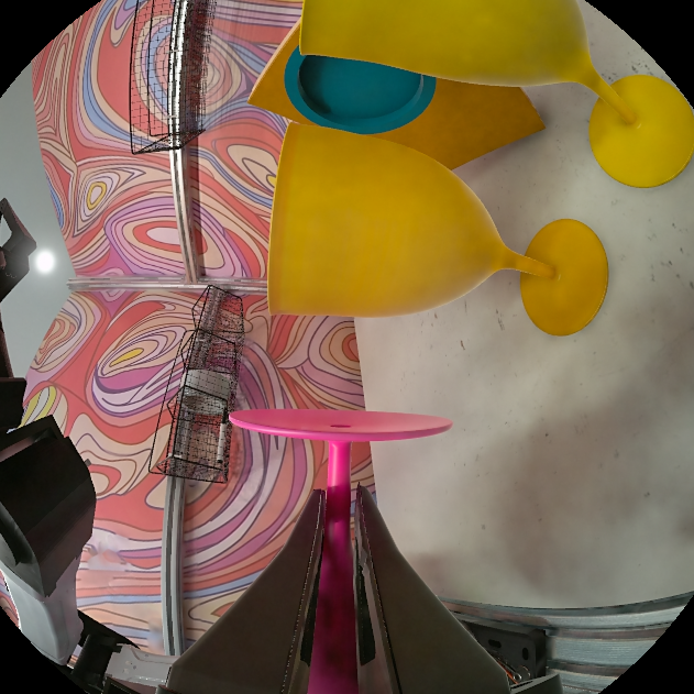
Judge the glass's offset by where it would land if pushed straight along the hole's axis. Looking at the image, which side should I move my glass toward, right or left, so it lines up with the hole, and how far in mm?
Right, 5 mm

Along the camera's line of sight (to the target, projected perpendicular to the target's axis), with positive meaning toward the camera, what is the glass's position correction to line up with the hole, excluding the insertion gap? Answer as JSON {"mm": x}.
{"mm": -7}
